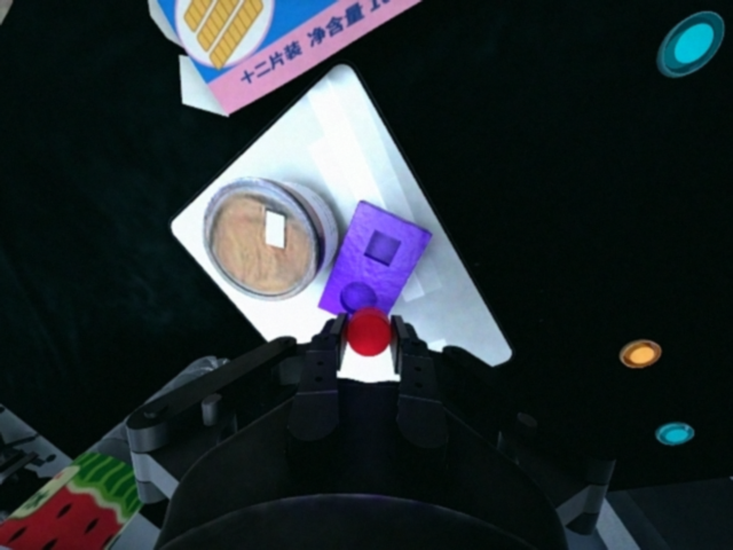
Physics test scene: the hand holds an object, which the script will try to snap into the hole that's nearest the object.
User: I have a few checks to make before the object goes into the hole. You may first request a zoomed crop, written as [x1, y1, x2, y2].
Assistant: [300, 230, 430, 360]
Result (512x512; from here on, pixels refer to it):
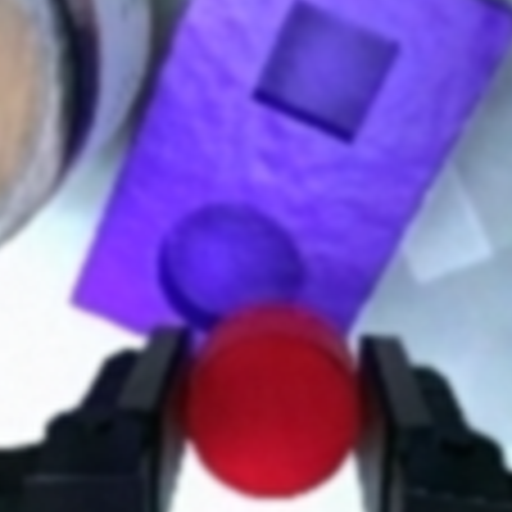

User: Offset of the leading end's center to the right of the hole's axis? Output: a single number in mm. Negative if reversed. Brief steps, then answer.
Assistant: Leading end at (274, 383), hole at (229, 272)
Gap along the axis ≈ 37.1 mm
Pushed straight in, it lands at (293, 288)
Its miss has a component of 66.2 px to the right
Scale that way ≈ 4.54 px/mm
Offset = 66.2 / 4.54 = 14.6 mm
Answer: 14.6

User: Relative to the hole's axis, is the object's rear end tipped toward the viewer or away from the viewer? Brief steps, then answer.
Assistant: If it were straight, the object would be seen about 34° from end-on
It's seen about 24° from end-on
Its rear end leans 34 - 24 = 10° toward the viewer, so its leading end points away from the viewer
Answer: Toward
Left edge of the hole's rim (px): (156, 252)
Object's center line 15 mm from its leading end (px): (272, 421)
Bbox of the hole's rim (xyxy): [157, 203, 301, 338]
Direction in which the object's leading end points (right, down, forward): [0.03, -0.18, 0.98]
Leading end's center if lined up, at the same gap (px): (195, 363)
